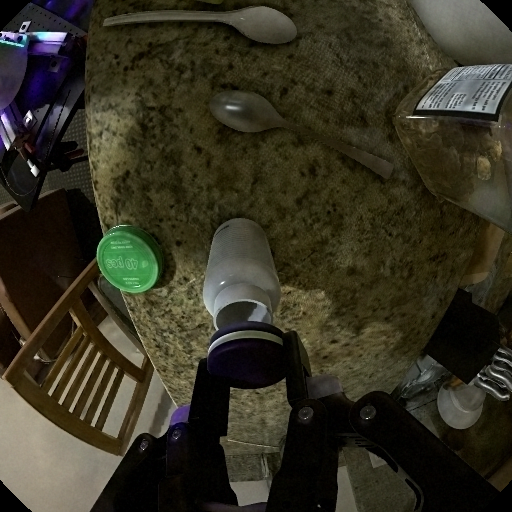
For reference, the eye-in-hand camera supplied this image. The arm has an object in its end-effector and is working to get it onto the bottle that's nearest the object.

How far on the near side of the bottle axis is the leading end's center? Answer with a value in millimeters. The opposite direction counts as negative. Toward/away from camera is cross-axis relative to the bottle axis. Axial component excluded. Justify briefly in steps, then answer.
Leading end at (249, 347), bottle at (243, 322)
Gap along the axis ≈ 19.2 mm
Pushed straight on, it lands at (247, 321)
Its miss has a component of 0.6 px to the near side
Scale that way ≈ 1.24 px/mm
Offset = 0.6 / 1.24 = 0.5 mm
=> +0.5

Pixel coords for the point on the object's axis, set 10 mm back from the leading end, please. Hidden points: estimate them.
(249, 363)

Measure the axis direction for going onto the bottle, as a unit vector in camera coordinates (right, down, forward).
[-0.08, -0.48, 0.87]

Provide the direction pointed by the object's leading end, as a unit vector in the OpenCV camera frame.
[-0.04, -0.49, 0.87]

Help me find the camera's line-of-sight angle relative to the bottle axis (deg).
45

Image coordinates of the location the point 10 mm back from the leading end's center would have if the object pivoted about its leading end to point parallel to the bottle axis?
(250, 363)
